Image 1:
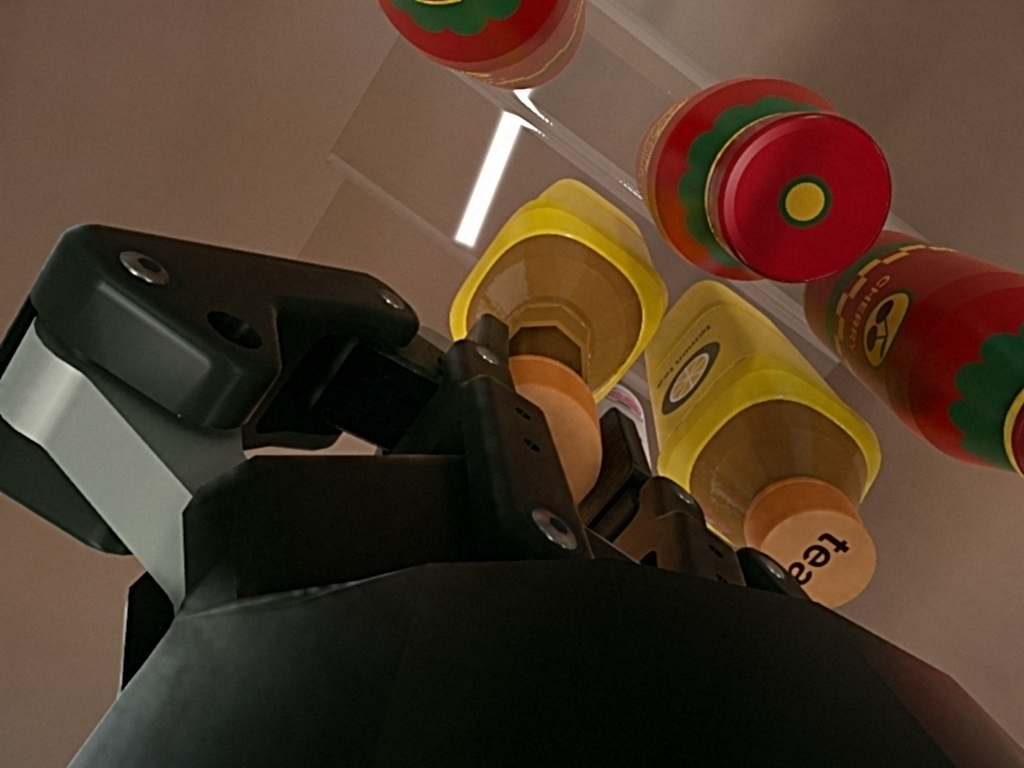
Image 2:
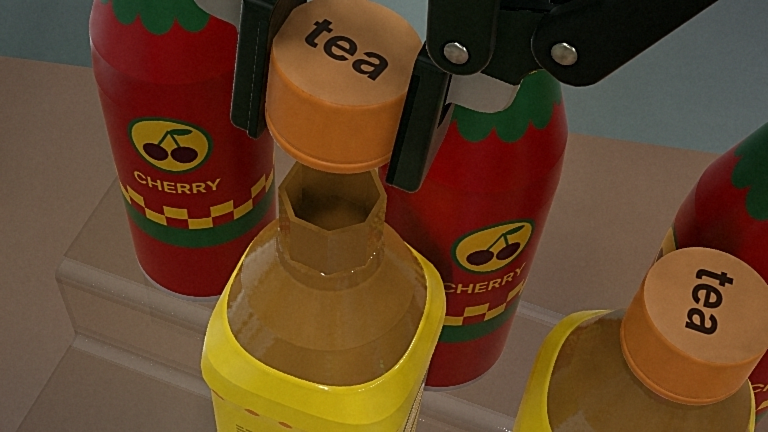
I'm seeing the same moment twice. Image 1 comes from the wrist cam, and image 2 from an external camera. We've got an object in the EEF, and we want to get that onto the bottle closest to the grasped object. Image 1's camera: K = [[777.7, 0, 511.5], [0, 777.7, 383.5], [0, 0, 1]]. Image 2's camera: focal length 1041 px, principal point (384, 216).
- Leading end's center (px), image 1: (528, 420)
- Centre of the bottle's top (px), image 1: (540, 365)
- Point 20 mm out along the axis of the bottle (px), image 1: (534, 389)
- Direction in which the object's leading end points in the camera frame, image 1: [0.04, -0.31, 0.95]
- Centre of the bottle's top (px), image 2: (332, 191)
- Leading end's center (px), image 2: (338, 119)
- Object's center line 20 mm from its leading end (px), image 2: (349, 51)
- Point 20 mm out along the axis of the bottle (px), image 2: (334, 137)
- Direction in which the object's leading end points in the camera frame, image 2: [-0.14, 0.59, 0.79]
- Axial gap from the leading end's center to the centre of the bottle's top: 0.0305 m
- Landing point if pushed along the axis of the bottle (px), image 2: (334, 204)
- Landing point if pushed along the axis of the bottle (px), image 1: (539, 379)

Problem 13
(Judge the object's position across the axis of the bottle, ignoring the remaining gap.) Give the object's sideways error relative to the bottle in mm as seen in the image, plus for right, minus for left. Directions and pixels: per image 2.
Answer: +0.6 mm

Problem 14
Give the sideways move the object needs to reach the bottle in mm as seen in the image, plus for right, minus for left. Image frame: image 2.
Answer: -0.6 mm

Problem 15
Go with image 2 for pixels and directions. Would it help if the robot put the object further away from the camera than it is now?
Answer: Yes
